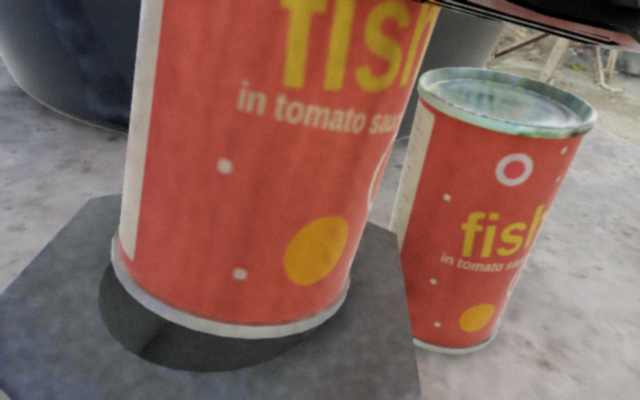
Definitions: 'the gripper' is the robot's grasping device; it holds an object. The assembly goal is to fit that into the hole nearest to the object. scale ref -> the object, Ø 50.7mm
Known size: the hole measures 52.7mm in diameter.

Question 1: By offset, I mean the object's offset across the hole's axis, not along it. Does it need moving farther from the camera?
Yes.
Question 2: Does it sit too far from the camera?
No.
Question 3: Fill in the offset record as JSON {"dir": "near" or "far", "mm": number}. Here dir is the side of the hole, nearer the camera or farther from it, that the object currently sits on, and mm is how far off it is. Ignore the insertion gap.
{"dir": "near", "mm": 3.0}
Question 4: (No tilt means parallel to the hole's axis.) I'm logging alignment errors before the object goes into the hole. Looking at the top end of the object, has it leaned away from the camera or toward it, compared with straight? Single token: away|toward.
away
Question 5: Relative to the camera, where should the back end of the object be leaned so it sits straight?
Toward the camera
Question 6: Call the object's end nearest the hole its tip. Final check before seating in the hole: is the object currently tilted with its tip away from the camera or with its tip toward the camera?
It is tilted with its tip 7° toward the camera.
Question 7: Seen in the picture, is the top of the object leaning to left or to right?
right
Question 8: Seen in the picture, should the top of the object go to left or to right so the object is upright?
left
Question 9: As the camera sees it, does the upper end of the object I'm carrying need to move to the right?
No
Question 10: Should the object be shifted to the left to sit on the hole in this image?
Yes
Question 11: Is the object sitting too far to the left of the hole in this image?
No
